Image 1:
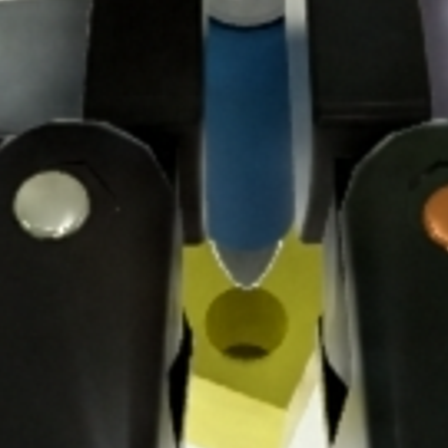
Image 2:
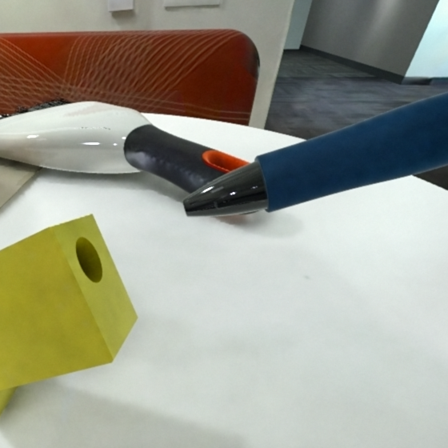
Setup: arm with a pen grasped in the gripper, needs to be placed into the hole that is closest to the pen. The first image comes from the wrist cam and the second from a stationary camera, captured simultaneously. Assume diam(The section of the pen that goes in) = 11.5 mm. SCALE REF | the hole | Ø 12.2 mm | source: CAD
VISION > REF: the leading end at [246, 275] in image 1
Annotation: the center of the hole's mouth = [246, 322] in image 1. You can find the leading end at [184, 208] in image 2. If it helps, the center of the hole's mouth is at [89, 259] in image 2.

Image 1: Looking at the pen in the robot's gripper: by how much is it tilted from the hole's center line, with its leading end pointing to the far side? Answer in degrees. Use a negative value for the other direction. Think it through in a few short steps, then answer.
If it were straight, the pen would be seen about 22° from end-on
It's seen about 29° from end-on
Its back end leans 29 - 22 = 7° to the far side, so its leading end points to the near side
So: -7
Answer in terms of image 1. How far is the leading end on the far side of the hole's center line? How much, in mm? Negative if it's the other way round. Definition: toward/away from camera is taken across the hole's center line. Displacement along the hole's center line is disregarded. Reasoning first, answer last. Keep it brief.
Image 1: leading end at [246, 275], hole at [246, 322]
Image 2: leading end at [184, 208], hole at [89, 259]
Let g be the gap along the axis, d the offset away from image 1's camera, and s the offset to the right in image 1
s ≈ -0.2 mm
In image 1 it looks 6.2 mm out along the axis: 0.34 g + 0.94 d = 6.2
In image 2 it looks 23.1 mm out along the axis: 0.9 g + 0.19 d - 0.39 s = 23.1
Solving: g = 26.2 mm, d = -2.9 mm
So: -2.9
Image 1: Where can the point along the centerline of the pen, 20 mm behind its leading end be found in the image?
[247, 190]
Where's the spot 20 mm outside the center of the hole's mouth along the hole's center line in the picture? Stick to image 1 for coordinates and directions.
[248, 273]
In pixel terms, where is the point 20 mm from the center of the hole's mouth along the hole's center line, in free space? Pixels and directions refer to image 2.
[163, 230]
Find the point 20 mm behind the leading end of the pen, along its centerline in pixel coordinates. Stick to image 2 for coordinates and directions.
[285, 177]
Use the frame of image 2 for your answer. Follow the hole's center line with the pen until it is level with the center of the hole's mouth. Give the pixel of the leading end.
[84, 250]
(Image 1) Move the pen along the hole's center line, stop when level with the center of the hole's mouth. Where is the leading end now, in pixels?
[244, 340]
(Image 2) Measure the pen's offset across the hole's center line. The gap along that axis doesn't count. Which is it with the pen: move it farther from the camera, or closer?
Move it farther from the camera, 1.0 mm.
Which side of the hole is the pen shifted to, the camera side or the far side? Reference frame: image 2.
The camera side, 1.0 mm.
